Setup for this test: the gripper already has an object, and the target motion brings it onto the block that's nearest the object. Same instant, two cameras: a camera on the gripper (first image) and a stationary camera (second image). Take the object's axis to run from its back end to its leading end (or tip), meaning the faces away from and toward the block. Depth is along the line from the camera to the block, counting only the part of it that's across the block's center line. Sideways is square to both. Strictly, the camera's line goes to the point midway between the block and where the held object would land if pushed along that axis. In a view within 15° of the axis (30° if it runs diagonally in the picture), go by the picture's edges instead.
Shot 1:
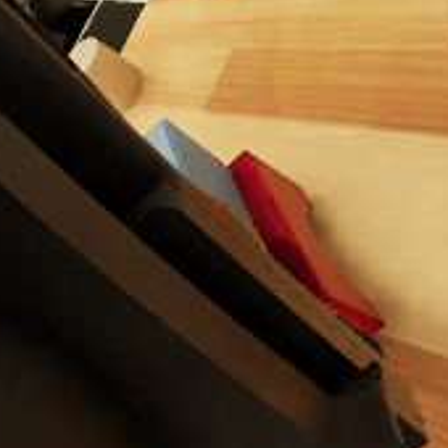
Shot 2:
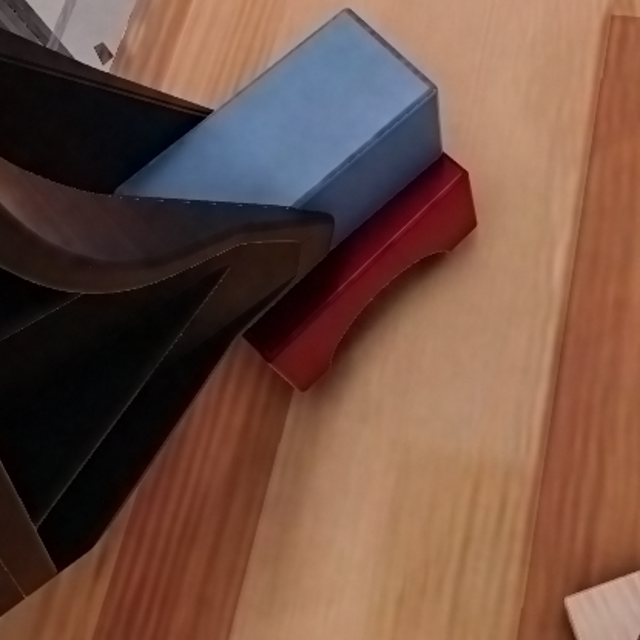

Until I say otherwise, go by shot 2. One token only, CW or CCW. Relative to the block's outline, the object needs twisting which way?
CCW
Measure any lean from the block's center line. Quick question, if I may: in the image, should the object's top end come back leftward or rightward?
It should come back 3° leftward.
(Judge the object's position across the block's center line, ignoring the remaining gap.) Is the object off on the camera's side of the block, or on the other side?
the other side
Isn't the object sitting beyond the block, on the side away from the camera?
Yes
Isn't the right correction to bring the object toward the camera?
Yes
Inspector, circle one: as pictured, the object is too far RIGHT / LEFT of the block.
Left
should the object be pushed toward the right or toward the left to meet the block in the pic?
toward the right
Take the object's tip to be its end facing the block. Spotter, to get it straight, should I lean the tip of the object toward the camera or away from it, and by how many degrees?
Toward the camera, 3°
